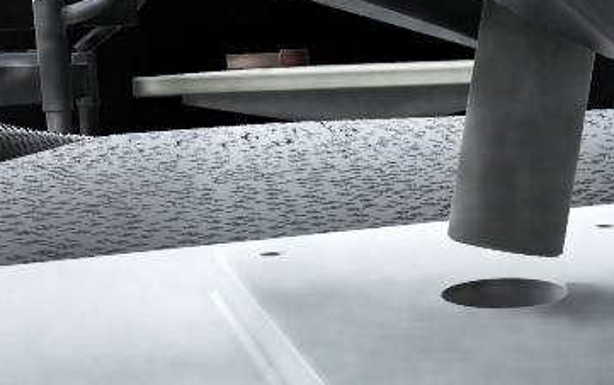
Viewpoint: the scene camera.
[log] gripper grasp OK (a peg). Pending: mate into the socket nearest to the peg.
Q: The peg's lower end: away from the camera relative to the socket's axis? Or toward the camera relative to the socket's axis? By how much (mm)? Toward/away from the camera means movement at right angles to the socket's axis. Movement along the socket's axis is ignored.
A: 1 mm away

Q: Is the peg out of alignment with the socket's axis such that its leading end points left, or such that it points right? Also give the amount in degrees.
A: 11° left

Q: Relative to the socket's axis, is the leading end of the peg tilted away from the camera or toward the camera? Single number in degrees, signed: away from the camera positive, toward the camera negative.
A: -6
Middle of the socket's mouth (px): (504, 291)
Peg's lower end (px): (504, 246)
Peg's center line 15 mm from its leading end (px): (521, 138)
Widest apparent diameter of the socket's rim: 125 px
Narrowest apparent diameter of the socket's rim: 30 px
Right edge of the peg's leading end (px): (562, 256)
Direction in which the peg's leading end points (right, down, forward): [-0.15, 0.99, 0.04]
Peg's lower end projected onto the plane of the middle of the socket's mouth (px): (505, 290)
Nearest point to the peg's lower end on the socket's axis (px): (502, 247)
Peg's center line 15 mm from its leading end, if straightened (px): (500, 138)
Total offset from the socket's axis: 1 mm
